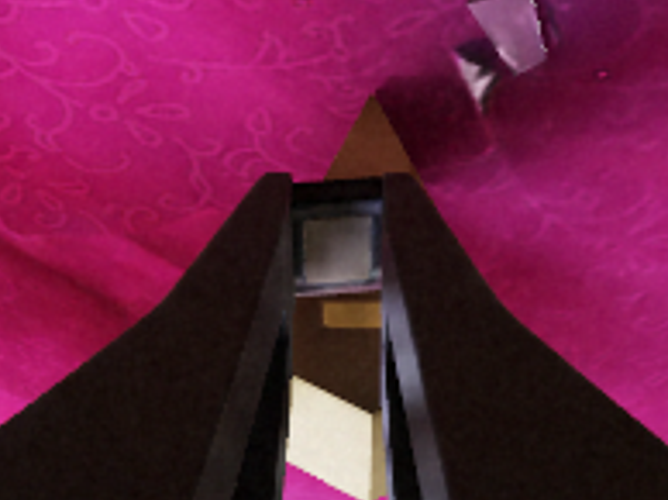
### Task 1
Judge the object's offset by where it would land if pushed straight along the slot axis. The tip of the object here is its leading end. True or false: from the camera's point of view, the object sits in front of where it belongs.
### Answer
True

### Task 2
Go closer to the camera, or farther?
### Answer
Farther.

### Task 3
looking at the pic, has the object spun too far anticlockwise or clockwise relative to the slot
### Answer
anticlockwise

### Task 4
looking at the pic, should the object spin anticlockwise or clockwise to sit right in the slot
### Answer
clockwise

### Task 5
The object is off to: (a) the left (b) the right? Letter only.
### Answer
a

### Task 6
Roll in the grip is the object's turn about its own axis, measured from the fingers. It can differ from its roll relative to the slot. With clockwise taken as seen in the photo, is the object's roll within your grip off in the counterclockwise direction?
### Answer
Yes

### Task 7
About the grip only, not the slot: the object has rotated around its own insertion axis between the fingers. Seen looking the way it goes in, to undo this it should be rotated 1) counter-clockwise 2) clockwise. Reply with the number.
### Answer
2
